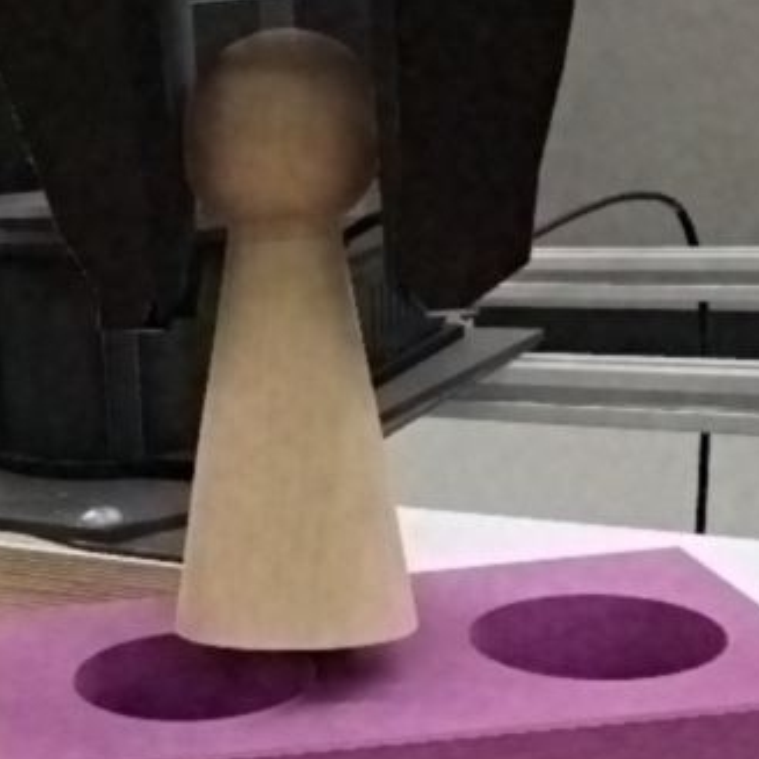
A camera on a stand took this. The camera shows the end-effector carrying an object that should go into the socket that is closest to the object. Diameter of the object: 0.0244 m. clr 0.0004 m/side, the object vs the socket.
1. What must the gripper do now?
Tilt the object's top 11° toward the viewer, pivoting on its lower end. Shift the object 11 mm to the left and 1 mm away from the viewer. Then push it straight in.
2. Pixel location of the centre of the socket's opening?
(192, 673)
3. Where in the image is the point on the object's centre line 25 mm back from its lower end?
(288, 386)
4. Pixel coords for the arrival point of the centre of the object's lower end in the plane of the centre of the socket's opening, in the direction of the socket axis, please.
(296, 671)
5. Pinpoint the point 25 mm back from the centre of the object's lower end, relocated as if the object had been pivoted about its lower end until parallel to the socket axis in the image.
(284, 393)
